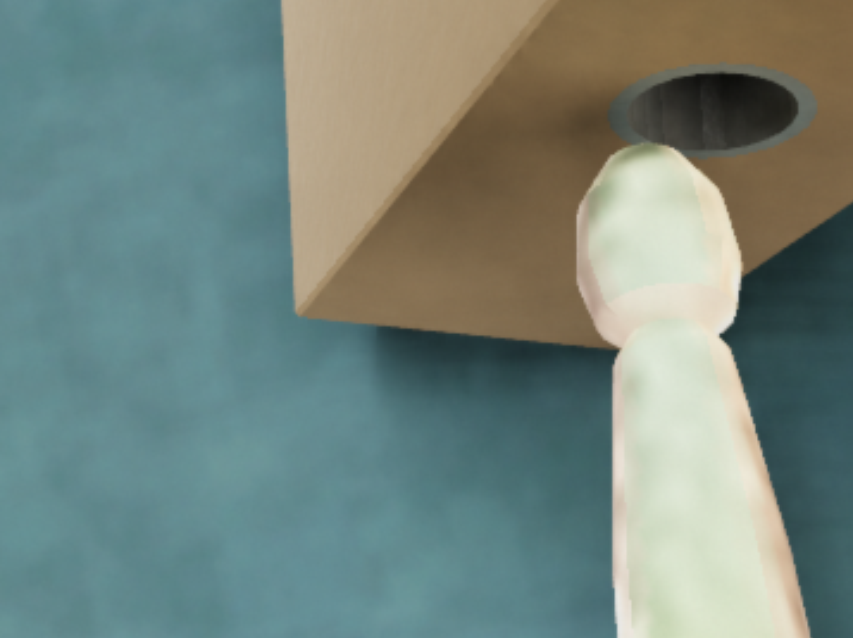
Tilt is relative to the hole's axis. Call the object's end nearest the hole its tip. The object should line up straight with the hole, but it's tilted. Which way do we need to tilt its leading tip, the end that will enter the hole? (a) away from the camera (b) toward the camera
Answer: b

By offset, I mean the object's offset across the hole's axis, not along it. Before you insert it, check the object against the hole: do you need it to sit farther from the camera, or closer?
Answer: Farther

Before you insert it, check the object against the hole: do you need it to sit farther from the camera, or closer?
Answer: Farther

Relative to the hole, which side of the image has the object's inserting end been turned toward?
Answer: Left

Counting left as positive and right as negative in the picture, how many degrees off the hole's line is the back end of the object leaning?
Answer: -4°

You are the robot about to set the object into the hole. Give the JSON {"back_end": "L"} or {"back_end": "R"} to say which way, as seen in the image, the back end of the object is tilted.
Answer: {"back_end": "R"}

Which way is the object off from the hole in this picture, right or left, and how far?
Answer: Left, 6 mm

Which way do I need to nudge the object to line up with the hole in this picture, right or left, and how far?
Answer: Right, 6 mm
